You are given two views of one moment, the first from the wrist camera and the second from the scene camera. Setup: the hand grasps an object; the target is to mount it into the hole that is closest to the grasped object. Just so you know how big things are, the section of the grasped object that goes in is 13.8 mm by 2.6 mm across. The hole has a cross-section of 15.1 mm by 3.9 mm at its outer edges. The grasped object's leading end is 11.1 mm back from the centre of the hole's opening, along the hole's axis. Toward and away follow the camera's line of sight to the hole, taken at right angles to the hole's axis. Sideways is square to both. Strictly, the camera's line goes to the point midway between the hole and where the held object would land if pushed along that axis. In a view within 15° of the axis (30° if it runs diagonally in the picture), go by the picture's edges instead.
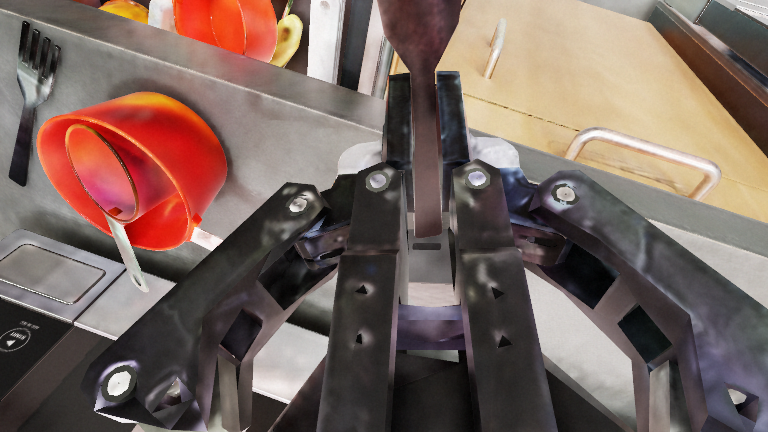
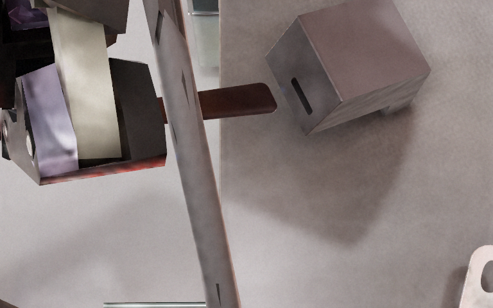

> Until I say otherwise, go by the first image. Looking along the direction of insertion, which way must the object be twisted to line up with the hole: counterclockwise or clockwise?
clockwise

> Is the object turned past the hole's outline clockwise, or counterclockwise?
counterclockwise

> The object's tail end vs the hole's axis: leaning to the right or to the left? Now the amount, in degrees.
Right, 11.2 deg
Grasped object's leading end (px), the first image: (428, 235)
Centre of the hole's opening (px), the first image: (426, 246)
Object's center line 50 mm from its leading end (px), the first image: (425, 172)
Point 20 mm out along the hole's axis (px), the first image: (417, 228)
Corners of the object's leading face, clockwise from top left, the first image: (415, 235), (440, 231), (441, 235), (415, 239)
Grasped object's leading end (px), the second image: (272, 96)
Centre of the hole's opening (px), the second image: (301, 96)
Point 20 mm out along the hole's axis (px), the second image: (257, 110)
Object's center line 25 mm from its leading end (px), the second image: (208, 104)
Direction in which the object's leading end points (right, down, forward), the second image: [0.91, -0.14, 0.39]
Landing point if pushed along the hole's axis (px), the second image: (296, 89)
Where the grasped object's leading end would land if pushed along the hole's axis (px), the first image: (433, 245)

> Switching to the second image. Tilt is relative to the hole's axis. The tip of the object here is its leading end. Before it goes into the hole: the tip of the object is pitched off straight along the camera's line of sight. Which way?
Toward the lens

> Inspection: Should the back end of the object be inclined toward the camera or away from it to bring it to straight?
The back end should be inclined 6.1° toward the camera.
